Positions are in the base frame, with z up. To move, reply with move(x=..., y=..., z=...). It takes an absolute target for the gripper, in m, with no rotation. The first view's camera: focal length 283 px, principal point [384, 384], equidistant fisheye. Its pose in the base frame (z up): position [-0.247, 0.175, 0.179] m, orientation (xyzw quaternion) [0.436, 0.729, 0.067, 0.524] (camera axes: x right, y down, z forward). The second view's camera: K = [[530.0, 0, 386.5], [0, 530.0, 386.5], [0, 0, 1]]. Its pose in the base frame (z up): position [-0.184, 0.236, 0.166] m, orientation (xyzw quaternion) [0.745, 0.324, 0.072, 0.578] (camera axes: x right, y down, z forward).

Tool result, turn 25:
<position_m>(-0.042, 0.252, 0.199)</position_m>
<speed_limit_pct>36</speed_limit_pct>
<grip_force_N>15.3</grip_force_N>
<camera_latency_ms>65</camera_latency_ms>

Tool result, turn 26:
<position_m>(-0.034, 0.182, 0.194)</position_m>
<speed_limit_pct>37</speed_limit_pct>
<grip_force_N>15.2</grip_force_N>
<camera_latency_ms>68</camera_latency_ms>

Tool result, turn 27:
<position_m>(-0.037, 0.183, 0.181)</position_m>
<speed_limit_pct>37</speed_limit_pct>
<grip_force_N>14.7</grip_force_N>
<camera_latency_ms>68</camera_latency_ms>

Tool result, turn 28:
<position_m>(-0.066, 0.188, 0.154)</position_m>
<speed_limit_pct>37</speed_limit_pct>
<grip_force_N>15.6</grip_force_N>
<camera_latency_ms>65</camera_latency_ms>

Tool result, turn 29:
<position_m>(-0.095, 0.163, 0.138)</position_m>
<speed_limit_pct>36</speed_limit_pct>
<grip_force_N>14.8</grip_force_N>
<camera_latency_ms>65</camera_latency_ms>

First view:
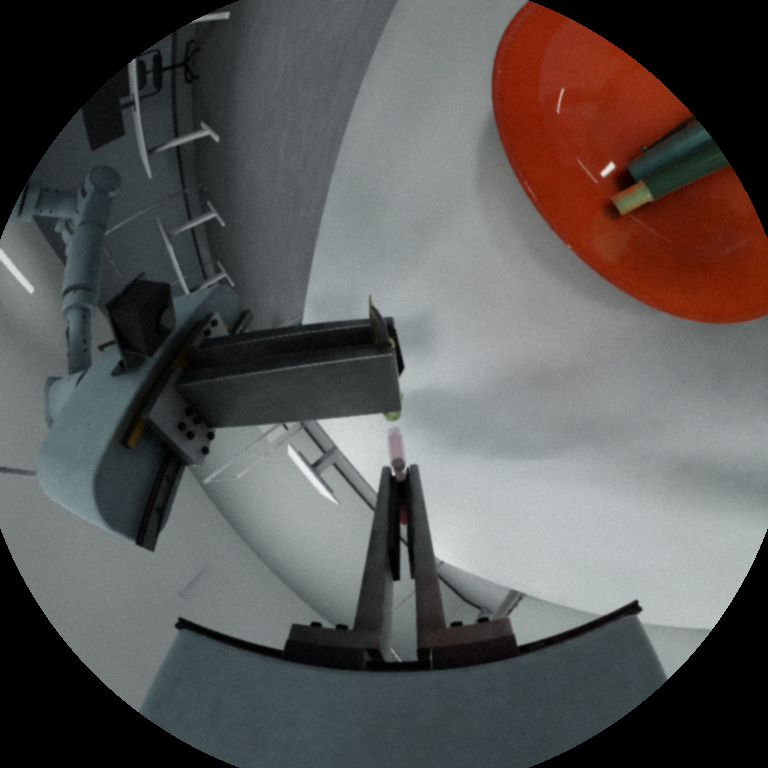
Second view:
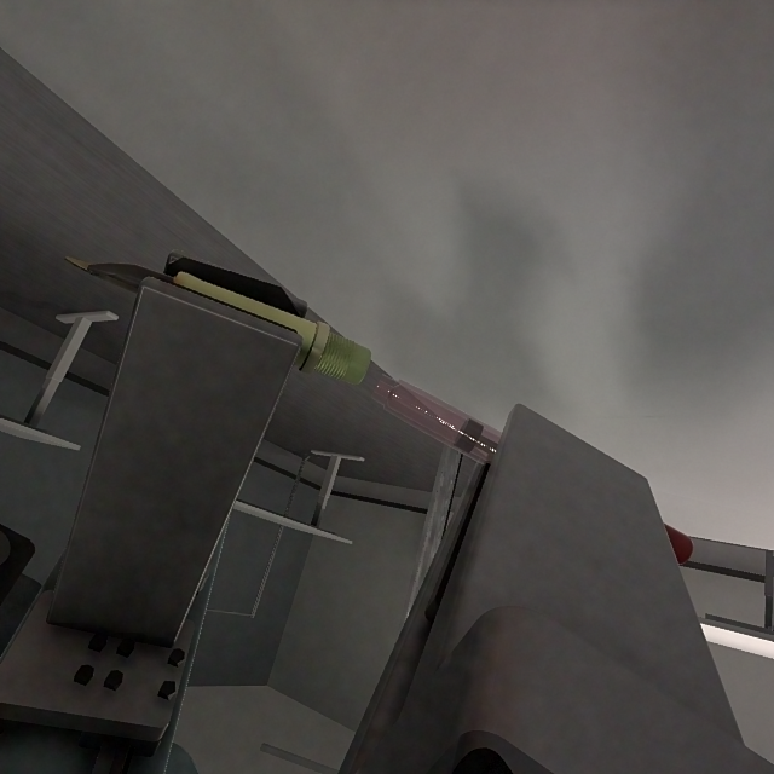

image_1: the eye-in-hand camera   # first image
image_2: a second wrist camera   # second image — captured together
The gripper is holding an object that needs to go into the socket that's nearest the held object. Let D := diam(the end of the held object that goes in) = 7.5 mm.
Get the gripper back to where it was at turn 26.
move(x=-0.034, y=0.182, z=0.194)
